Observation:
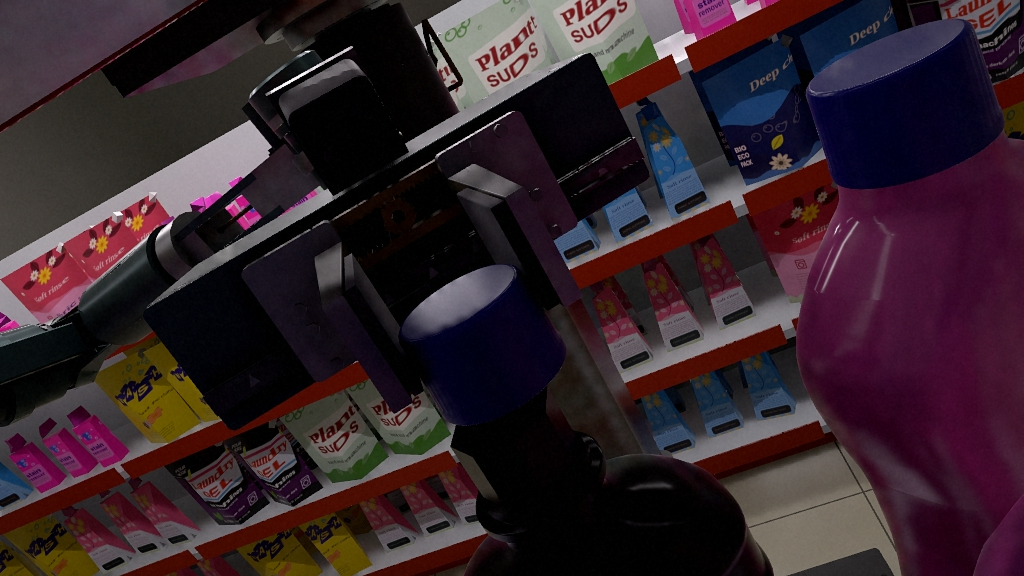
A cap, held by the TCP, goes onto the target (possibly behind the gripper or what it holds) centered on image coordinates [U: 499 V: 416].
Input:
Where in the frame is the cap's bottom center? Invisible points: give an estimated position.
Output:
[503, 377]
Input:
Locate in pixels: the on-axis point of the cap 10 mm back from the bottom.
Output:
[479, 337]
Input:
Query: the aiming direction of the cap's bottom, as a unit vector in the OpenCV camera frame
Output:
[0.46, 0.82, 0.34]
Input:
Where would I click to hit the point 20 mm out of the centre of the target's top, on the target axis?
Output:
[451, 338]
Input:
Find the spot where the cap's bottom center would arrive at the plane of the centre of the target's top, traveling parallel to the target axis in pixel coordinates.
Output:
[519, 404]
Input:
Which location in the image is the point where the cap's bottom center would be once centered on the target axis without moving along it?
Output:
[482, 389]
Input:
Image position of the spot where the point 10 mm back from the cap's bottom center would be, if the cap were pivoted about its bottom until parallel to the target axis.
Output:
[479, 337]
